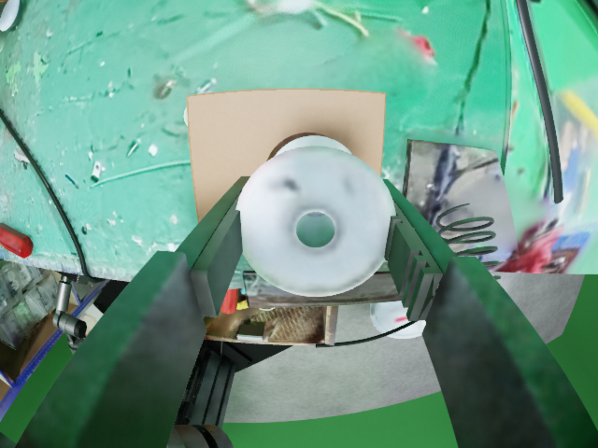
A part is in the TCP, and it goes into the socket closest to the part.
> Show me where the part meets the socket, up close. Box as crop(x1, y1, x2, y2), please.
crop(200, 70, 420, 290)
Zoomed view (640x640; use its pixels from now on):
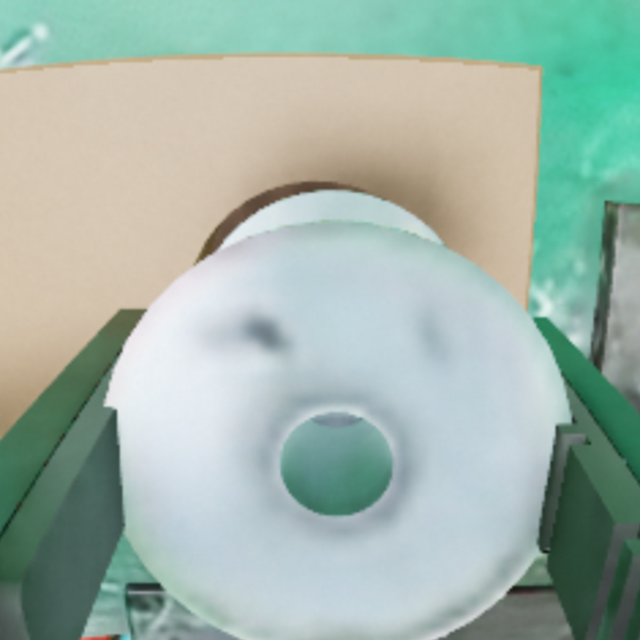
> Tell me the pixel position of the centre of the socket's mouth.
(316, 310)
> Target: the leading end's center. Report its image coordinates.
(333, 328)
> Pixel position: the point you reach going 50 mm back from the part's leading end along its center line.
(341, 435)
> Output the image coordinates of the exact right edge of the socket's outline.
(446, 313)
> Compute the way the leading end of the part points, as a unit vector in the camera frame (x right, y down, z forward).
[0.04, -0.34, 0.94]
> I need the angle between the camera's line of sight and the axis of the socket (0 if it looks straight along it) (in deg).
14 degrees
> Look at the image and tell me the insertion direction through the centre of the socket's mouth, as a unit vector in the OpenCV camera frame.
[0.02, -0.40, 0.92]
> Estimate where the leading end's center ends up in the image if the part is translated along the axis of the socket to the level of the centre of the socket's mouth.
(331, 309)
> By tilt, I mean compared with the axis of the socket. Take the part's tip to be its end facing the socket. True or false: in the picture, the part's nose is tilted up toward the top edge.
False
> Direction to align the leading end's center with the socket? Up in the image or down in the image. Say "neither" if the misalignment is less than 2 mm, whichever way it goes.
neither
